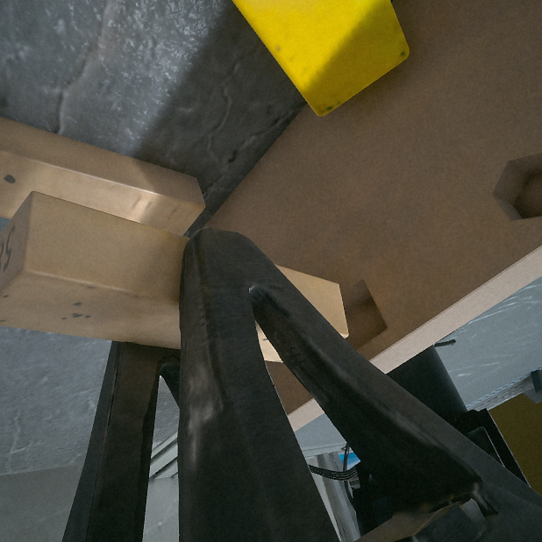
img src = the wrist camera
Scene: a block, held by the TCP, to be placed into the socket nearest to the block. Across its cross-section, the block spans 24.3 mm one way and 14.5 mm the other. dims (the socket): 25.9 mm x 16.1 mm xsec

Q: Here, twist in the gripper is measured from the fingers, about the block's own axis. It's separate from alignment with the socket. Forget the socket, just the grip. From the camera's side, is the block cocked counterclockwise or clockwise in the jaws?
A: clockwise
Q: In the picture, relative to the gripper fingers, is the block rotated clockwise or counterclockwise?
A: It's rotated clockwise.
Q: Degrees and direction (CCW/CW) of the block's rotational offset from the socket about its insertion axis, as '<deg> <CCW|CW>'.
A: 12 CW
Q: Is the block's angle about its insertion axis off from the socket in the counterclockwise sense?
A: No.
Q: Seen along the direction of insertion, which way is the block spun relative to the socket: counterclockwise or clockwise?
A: It's spun clockwise.
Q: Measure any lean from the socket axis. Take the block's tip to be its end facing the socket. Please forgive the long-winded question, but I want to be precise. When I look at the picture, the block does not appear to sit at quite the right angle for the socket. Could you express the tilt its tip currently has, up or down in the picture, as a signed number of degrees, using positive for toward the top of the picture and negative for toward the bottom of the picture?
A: -5°
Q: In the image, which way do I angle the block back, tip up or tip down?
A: Tip up
